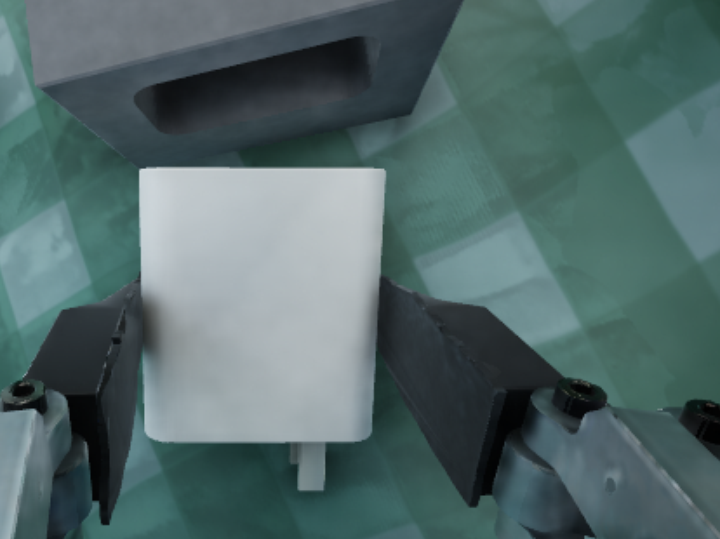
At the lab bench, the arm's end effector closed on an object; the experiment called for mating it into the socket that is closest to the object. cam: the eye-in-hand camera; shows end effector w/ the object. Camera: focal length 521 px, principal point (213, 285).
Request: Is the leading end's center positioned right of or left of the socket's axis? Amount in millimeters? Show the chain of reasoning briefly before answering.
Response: Leading end at (258, 170), socket at (256, 92)
Gap along the axis ≈ 18.1 mm
Pushed straight in, it lands at (246, 94)
Its miss has a component of 10.2 px left
Scale that way ≈ 4.38 px/mm
Offset = 10.2 / 4.38 = 2.3 mm
Final answer: 2.3 mm left
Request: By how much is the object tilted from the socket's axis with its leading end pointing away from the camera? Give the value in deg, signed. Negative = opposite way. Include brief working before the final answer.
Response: If it were straight, the object would be seen about 74° from end-on
It's seen about 87° from end-on
Its tail end leans 87 - 74 = 13° away from the camera, so its leading end points toward the camera
Final answer: -13
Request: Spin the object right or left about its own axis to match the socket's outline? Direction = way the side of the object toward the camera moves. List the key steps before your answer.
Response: Across its leading end, its midline runs from (143, 170) to (373, 171)
Matched to the socket, that would run from (148, 171) to (377, 169)
So it's rolled about 11° right
Final answer: left
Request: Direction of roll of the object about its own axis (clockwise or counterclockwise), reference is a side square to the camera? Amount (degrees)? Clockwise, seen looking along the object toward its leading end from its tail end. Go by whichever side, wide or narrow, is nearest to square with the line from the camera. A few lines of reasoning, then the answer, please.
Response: Across its leading end, its midline runs from (143, 170) to (373, 171)
Square to the camera, that would run from (145, 171) to (375, 170)
So it's rolled about 5° clockwise
Final answer: 5° clockwise
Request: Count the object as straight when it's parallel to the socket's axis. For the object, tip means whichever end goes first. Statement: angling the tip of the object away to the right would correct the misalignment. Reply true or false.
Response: false
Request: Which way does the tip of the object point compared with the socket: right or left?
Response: Right
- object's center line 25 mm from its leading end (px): (256, 279)
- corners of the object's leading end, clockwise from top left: (134, 167), (395, 167), (355, 173), (150, 173)
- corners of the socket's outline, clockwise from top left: (123, 91), (384, 29), (370, 94), (164, 138)
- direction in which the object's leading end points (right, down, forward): [0.00, -0.99, -0.17]
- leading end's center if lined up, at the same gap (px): (268, 169)
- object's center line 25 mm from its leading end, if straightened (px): (275, 279)
